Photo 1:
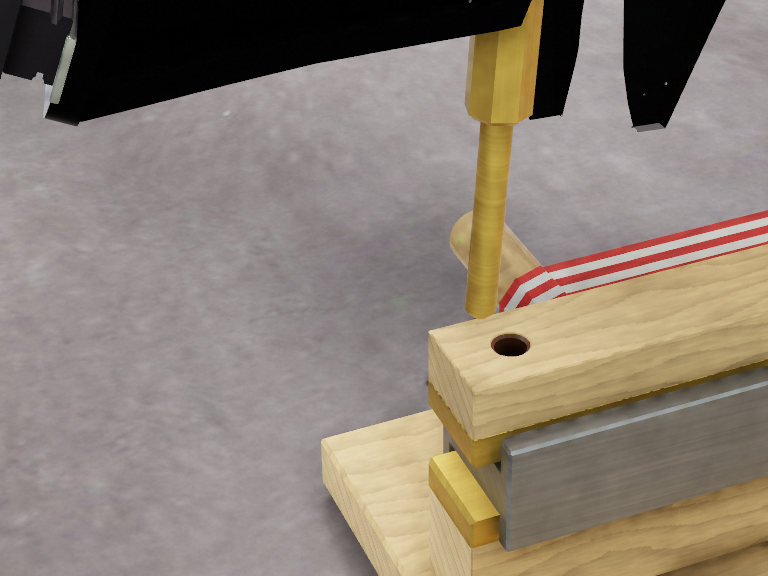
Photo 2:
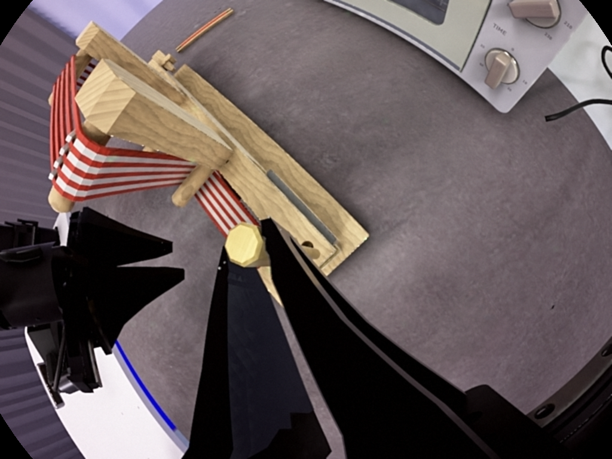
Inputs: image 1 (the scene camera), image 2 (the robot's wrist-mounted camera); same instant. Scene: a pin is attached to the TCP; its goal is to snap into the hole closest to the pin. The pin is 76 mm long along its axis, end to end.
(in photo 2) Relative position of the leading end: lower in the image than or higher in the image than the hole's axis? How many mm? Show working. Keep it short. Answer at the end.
Leading end at (315, 254), hole at (307, 247)
Gap along the axis ≈ 10.8 mm
Pushed straight in, it lands at (318, 254)
Its miss has a component of 6.9 px down in the image
Scale that way ≈ 1.66 px/mm
Offset = 6.9 / 1.66 = 4.2 mm
=> 4.2 mm lower
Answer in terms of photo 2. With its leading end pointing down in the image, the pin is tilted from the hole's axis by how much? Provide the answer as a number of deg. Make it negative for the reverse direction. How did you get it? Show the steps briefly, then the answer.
Leading end at (315, 254)
50 mm back along its center line: (279, 249)
If it were straight, that would be at (290, 254)
The difference has a component of 5.5 px up in the image
At about 2.77 px/mm, that's 5.5 / 2.77 = 2.0 mm
Its back end leans asin(2.0 / 50) = 2° that way, so its leading end points down in the image
=> 2
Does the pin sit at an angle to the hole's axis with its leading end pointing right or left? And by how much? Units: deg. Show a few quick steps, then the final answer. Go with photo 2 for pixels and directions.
Leading end at (315, 254)
50 mm back along its center line: (279, 249)
If it were straight, that would be at (290, 254)
The difference has a component of 11.4 px left
At about 2.65 px/mm, that's 11.4 / 2.65 = 4.3 mm
Its back end leans asin(4.3 / 50) = 5° that way, so its leading end points right
=> 5° right
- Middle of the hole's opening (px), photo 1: (510, 344)
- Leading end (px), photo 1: (479, 314)
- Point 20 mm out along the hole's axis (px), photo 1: (513, 259)
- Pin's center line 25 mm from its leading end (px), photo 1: (490, 198)
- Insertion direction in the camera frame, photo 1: [0.02, 0.83, 0.56]
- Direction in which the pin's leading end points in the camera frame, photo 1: [-0.05, 0.86, 0.51]
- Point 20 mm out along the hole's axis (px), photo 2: (299, 246)
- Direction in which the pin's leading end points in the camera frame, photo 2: [0.30, 0.13, 0.95]
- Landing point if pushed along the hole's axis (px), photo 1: (479, 360)
